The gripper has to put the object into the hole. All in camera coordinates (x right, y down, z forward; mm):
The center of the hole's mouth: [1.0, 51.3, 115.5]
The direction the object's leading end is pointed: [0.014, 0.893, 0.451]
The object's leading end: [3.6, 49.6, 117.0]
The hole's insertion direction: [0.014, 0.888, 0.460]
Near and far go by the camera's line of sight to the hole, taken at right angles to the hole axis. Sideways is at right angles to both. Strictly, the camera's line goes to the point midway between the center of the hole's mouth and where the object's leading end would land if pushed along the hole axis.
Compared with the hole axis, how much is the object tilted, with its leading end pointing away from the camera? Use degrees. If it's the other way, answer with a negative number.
-0.6
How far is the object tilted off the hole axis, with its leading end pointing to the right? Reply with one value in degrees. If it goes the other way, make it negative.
0.0
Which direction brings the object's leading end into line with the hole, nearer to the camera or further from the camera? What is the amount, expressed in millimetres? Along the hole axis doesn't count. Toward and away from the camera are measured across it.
Nearer, 2.2 mm
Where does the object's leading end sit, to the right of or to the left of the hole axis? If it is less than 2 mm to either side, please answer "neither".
Right
